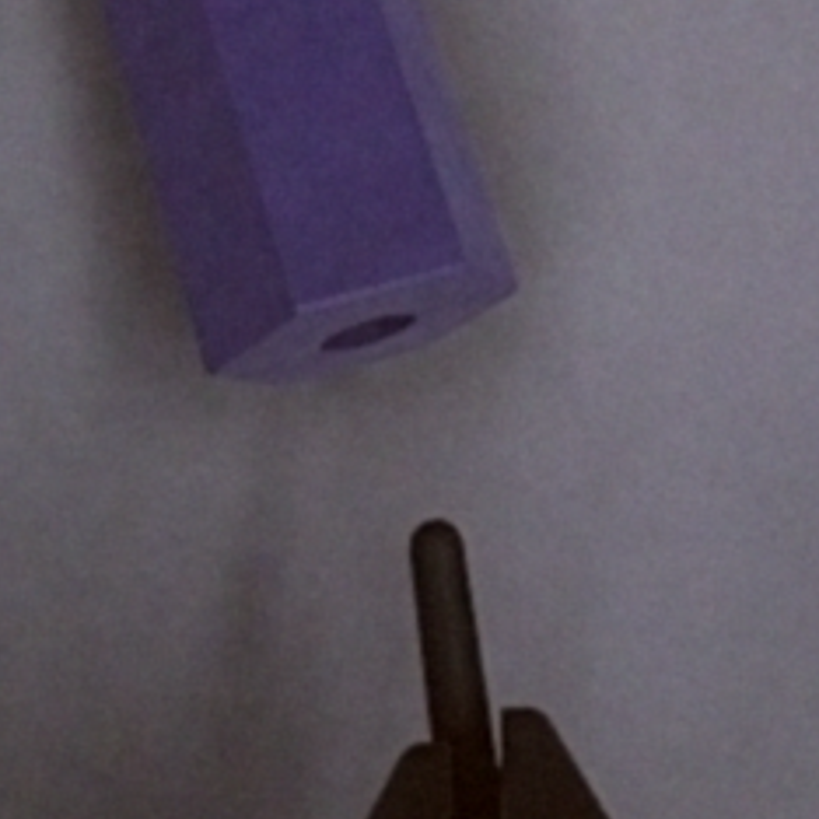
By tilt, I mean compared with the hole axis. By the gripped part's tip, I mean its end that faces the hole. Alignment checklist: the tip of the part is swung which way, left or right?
right
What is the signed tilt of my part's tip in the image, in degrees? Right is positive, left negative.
9°
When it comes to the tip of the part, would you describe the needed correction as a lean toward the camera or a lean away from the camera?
Away
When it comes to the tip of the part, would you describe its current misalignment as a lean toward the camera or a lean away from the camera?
Toward
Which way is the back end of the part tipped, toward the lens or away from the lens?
Away from the lens
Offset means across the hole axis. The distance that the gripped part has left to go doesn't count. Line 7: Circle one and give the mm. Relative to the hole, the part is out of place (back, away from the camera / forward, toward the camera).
Forward, toward the camera, 8 mm
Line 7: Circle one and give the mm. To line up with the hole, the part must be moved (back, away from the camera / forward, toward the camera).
Back, away from the camera, 8 mm
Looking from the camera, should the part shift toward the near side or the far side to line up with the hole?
Far side
